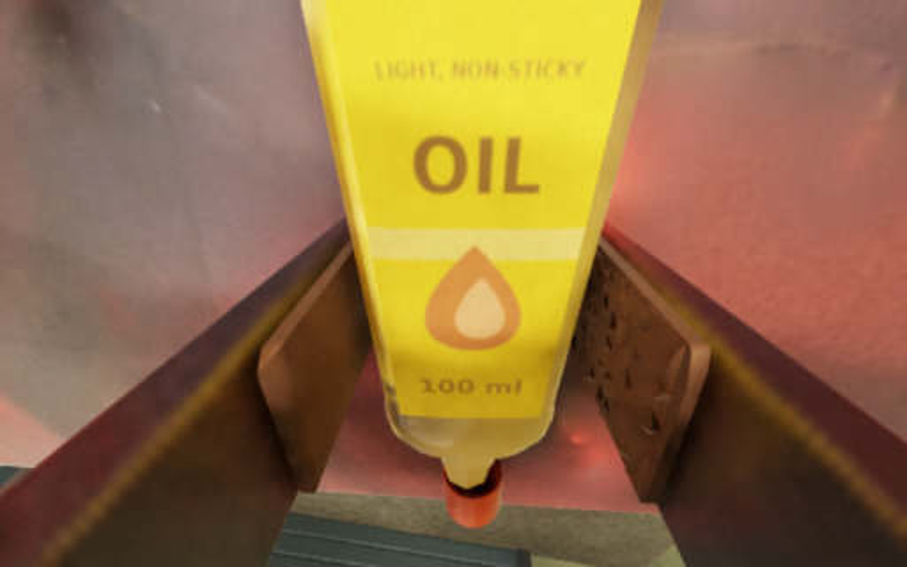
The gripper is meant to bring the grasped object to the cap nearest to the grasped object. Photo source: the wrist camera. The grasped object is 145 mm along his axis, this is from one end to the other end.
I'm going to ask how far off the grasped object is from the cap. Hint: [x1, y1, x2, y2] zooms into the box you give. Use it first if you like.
[370, 350, 580, 560]
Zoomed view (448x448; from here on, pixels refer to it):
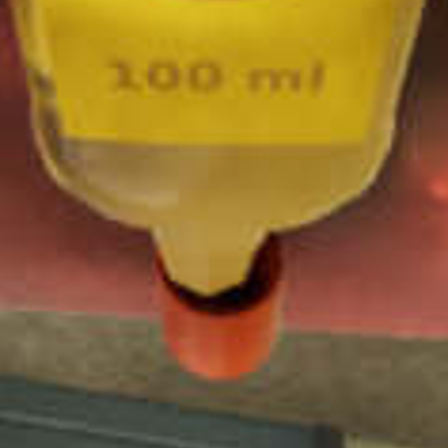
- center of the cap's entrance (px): (219, 253)
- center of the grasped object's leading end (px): (207, 242)
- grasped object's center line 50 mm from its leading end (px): (212, 43)
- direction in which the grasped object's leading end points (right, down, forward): [0.01, 0.77, 0.63]
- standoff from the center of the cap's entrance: 2.7 mm
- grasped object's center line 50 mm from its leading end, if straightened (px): (207, 4)
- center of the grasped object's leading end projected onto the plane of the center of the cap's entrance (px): (207, 253)

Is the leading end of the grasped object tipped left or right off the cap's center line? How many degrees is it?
left, 1 deg

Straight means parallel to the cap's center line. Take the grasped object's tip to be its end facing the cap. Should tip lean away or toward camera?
toward

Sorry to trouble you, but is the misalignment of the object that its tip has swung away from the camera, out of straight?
Yes

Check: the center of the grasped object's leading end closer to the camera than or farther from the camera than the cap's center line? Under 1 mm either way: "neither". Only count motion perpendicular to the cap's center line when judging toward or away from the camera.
neither
